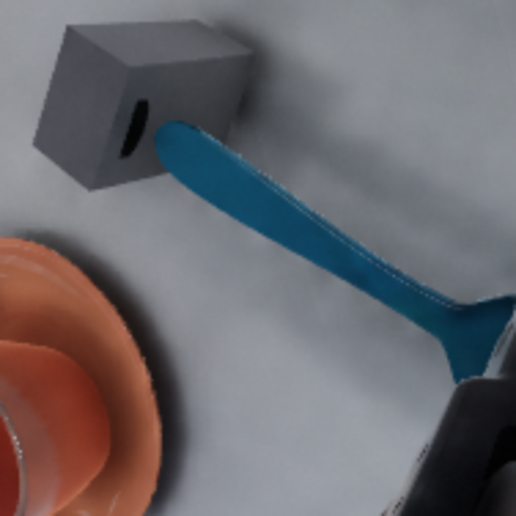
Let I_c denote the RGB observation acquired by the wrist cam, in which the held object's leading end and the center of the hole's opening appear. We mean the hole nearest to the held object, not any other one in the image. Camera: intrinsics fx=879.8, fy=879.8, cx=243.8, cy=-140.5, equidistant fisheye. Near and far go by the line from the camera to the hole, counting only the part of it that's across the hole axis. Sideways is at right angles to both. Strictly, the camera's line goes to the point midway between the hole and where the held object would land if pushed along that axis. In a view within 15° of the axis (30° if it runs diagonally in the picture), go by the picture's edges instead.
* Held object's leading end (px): [159, 132]
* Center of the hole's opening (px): [136, 129]
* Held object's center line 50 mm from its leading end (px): [353, 255]
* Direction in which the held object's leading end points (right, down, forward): [-0.76, -0.31, 0.56]
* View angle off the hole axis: 57 deg
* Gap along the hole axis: 3.6 mm
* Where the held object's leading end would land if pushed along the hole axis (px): [147, 124]
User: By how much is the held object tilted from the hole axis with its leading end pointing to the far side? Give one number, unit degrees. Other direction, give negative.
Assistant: -1
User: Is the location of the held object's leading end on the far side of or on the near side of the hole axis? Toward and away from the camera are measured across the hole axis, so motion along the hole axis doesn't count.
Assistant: Far side
